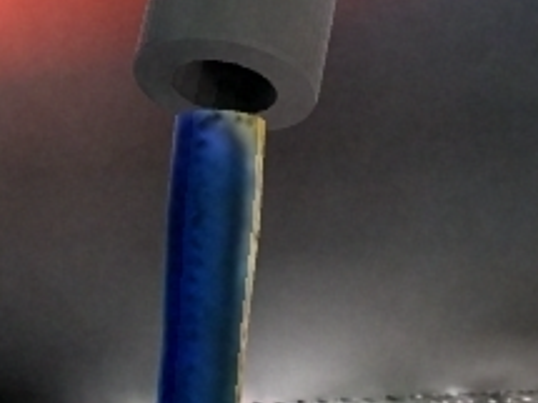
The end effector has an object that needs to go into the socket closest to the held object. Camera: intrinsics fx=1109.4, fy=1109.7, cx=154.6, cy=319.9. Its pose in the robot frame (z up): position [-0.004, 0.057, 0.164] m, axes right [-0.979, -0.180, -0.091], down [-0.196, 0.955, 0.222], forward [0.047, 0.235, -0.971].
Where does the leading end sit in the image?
[220, 120]
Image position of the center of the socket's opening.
[223, 88]
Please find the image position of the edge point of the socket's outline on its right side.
[277, 99]
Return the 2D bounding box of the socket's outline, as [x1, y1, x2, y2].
[170, 59, 277, 114]
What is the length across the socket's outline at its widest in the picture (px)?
108 px
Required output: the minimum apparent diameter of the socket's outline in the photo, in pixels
51 px
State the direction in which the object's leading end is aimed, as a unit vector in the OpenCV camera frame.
[0.08, -1.00, 0.04]
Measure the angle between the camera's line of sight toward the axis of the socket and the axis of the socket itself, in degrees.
62.6°
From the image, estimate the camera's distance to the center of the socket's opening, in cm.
10.3 cm
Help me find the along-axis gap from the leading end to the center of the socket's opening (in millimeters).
4 mm
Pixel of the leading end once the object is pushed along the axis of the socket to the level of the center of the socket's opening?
[228, 78]
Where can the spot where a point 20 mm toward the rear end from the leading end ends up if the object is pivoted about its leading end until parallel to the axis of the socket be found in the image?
[175, 334]
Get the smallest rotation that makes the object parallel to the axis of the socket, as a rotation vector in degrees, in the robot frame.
[13, 3, -6]
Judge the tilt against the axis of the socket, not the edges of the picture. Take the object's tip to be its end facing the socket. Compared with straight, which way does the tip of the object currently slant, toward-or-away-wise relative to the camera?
Toward the camera
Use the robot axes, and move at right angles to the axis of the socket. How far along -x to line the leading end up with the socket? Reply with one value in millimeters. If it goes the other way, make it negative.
0
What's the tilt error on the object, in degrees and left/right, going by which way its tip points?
7.3° left
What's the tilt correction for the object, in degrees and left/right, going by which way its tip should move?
7.3° right
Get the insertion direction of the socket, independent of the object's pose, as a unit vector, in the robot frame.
[0.00, -0.88, -0.48]
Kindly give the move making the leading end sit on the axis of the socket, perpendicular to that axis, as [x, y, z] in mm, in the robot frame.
[0.3, 1.0, -1.7]
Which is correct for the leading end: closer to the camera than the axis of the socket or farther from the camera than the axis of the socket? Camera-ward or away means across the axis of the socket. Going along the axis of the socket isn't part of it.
closer
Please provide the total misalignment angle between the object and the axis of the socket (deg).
14.9°
